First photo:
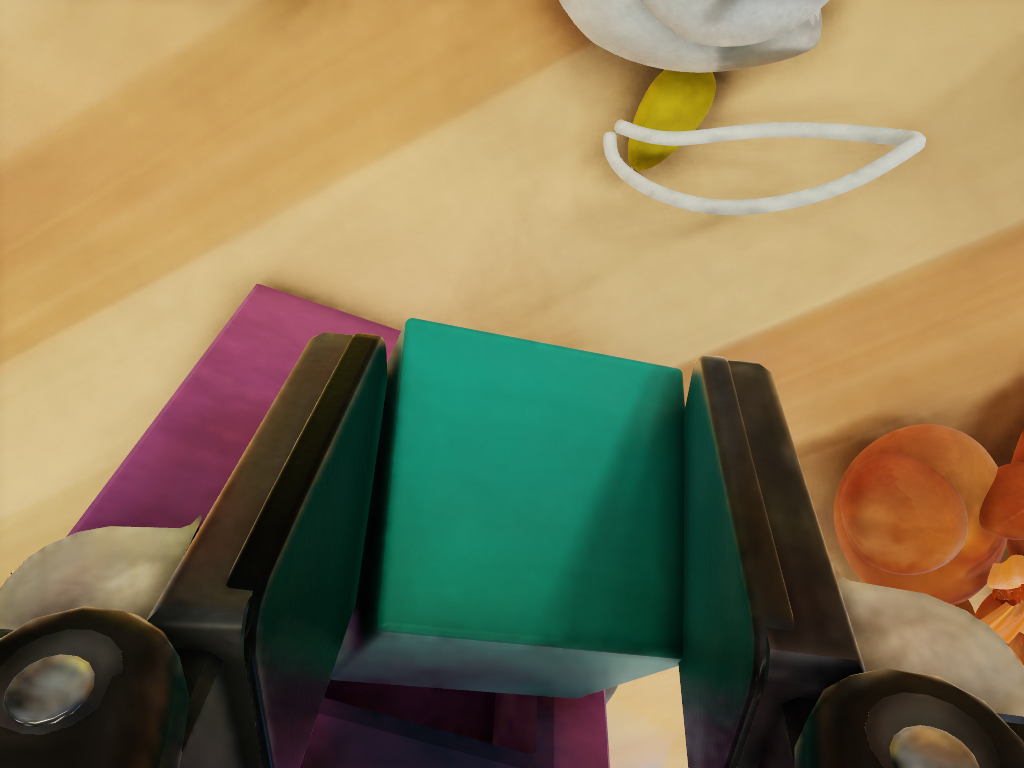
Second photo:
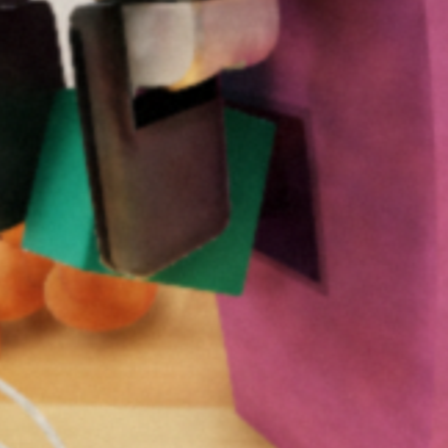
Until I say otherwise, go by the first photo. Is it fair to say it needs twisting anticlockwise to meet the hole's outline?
No

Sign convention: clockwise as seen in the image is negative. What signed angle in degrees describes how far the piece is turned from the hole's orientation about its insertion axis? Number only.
12

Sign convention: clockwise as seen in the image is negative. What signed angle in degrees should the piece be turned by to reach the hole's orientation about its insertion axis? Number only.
-12

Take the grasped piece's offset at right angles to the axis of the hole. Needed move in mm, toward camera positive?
1.9 mm

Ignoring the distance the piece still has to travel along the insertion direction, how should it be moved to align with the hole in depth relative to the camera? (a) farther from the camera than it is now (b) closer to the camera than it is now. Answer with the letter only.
b

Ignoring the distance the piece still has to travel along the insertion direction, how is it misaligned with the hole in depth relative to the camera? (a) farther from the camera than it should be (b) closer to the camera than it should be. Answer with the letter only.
a

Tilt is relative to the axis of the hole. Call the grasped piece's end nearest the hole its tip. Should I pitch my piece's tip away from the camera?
No.

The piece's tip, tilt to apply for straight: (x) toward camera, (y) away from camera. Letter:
x

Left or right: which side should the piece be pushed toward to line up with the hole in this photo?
left
